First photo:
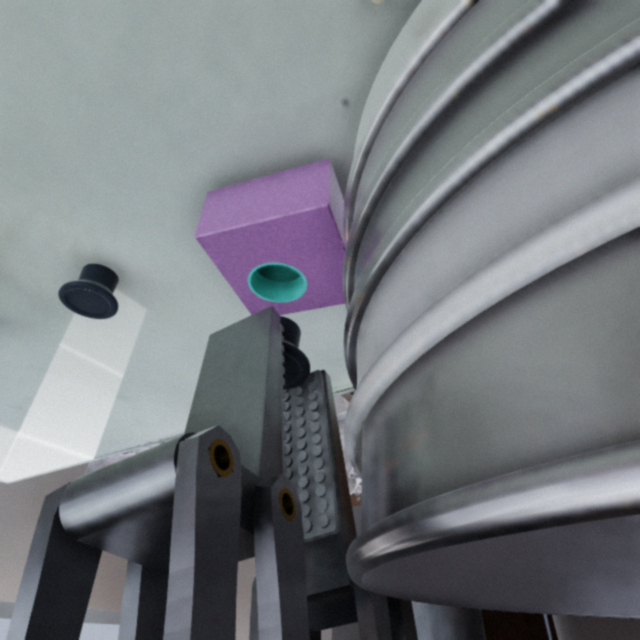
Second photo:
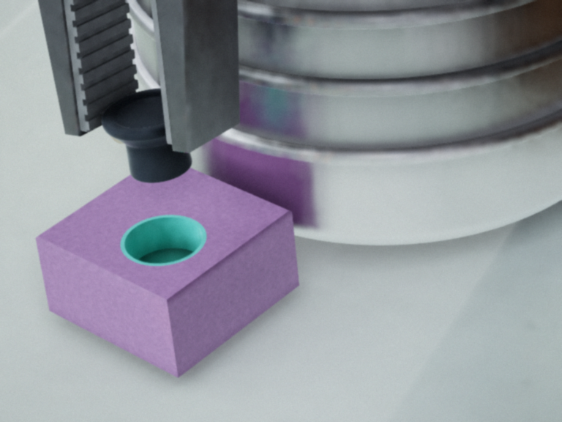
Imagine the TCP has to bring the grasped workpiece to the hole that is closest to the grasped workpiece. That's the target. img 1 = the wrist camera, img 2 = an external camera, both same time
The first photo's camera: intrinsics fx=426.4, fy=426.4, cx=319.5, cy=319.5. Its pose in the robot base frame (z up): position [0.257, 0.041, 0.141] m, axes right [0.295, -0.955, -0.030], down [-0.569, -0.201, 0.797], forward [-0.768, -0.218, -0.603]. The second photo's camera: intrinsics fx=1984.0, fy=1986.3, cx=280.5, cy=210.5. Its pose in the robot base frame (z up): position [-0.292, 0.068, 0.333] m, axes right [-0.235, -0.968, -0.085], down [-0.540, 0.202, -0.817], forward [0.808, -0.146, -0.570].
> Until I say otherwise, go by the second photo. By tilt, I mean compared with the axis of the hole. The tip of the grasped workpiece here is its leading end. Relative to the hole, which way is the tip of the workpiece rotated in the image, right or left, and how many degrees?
Right, 3.5 degrees
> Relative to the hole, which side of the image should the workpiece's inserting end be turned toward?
Left
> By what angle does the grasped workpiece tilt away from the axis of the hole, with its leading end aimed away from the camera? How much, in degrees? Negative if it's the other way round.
-5.7
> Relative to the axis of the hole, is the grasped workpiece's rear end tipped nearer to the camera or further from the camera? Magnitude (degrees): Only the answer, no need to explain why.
further, 5.7 degrees
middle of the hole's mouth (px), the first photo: (277, 283)
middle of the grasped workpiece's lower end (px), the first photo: (278, 331)
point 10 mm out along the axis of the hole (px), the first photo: (275, 303)
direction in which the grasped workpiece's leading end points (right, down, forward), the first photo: [0.05, -0.72, 0.69]
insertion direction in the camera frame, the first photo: [0.03, -0.80, 0.60]
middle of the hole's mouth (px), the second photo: (163, 240)
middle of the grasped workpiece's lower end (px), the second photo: (161, 167)
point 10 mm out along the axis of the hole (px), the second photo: (158, 208)
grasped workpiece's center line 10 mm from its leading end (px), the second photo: (154, 133)
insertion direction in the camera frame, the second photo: [0.08, 0.82, 0.57]
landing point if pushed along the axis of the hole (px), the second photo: (171, 237)
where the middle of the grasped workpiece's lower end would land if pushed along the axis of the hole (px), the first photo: (283, 284)
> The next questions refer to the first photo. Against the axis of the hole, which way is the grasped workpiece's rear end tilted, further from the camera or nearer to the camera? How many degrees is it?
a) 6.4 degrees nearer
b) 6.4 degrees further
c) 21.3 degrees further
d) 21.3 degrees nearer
a
